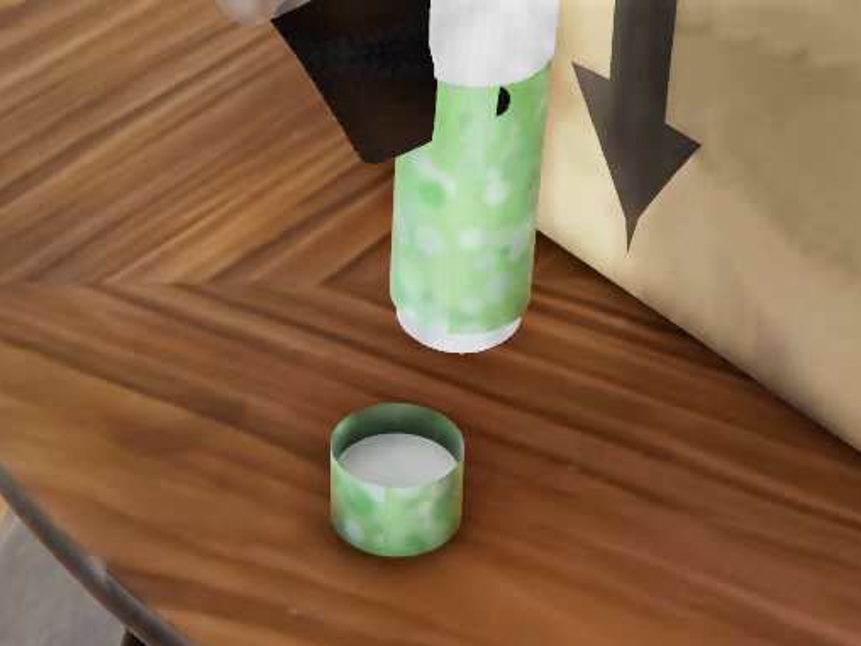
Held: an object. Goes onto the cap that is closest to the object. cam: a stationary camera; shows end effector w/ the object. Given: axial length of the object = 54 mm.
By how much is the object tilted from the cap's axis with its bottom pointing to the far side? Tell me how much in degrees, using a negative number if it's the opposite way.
1
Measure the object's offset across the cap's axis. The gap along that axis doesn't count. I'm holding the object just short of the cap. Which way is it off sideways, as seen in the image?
Right.
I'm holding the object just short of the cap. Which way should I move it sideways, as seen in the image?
Left.
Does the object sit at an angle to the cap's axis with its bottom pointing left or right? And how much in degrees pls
1° left
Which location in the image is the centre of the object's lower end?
[458, 319]
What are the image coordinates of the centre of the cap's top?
[397, 470]
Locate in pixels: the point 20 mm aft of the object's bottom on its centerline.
[465, 195]
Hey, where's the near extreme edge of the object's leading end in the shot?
[457, 358]
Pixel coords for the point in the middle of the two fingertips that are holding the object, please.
[441, 100]
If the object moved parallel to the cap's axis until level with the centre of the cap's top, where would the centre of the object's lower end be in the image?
[452, 471]
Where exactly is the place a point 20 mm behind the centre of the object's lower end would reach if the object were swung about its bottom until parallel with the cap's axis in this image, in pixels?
[462, 194]
